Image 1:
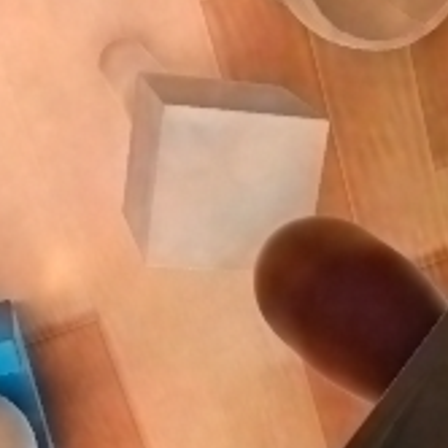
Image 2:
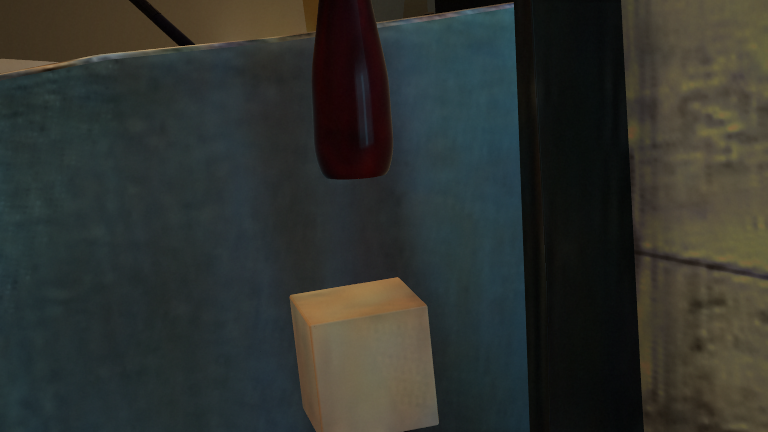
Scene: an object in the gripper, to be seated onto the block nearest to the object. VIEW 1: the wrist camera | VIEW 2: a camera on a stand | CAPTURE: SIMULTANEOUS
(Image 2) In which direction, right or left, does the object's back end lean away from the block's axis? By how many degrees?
2° right
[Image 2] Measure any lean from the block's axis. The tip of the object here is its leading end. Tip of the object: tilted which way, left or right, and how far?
2° to the left
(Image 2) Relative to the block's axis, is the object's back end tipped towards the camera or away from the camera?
away
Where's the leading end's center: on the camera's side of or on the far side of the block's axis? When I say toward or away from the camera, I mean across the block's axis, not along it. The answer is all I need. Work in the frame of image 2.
camera's side
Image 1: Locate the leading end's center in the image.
x=304, y=269
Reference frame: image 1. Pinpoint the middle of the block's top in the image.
x=238, y=193
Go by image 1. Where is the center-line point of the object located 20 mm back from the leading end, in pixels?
x=360, y=314
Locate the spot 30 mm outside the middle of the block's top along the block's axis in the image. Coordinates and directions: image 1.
x=286, y=253
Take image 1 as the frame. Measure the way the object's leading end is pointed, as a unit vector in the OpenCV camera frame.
[-0.33, -0.30, 0.90]
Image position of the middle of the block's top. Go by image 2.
x=356, y=299
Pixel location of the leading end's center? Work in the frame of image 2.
x=355, y=175
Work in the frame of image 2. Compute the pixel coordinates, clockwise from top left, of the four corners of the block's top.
x=288, y=294, x=399, y=275, x=428, y=305, x=309, y=325
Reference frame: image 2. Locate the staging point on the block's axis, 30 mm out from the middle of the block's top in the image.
x=342, y=178
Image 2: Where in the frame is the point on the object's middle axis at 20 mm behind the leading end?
x=350, y=90
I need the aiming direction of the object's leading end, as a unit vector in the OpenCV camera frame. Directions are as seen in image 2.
[0.06, 0.99, 0.16]
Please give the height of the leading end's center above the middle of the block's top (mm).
30.7
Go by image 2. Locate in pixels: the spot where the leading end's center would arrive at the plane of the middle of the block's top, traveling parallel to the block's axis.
x=369, y=299
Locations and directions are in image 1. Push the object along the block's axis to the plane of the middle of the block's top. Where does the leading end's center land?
x=252, y=205
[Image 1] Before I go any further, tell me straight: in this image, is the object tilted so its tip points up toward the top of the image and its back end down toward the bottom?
No
